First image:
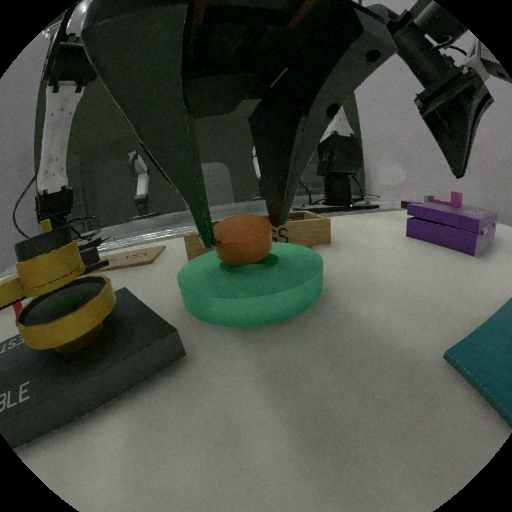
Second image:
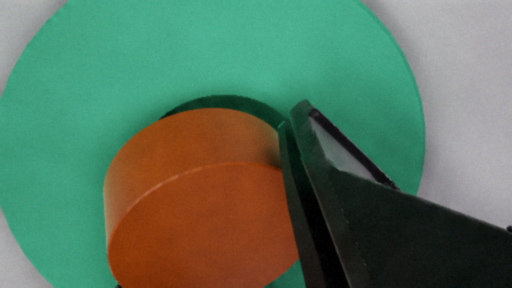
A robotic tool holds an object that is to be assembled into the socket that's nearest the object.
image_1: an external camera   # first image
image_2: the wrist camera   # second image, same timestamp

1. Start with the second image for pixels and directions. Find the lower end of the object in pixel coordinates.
(201, 184)

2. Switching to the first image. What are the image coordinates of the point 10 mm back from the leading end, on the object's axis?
(241, 233)

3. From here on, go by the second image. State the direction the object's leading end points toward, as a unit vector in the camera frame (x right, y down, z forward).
[-0.27, -0.61, 0.74]

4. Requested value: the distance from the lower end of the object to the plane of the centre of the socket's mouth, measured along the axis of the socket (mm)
7.8

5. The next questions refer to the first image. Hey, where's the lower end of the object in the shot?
(243, 247)

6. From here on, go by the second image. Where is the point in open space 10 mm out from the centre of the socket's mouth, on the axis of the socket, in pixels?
(226, 203)

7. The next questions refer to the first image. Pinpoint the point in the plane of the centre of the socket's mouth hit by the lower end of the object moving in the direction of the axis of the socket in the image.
(245, 259)

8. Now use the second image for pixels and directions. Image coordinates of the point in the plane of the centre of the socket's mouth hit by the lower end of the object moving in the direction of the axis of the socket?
(199, 167)

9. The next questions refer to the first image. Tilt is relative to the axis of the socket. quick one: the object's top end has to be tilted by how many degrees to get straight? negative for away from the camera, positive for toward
-18°

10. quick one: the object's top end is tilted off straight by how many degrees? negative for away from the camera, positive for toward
+18°

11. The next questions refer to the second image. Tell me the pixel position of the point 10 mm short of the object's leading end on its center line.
(211, 222)

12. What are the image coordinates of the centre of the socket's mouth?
(222, 179)

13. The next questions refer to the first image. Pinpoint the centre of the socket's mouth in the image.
(249, 261)

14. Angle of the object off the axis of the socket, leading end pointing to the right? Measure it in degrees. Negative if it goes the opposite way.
2

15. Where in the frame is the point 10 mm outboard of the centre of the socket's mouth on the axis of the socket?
(247, 245)

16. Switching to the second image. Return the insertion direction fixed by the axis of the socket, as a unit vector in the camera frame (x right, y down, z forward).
[-0.14, -0.39, 0.91]

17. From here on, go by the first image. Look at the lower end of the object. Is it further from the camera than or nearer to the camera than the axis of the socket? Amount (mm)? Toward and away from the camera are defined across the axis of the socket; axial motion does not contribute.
5.3 mm further
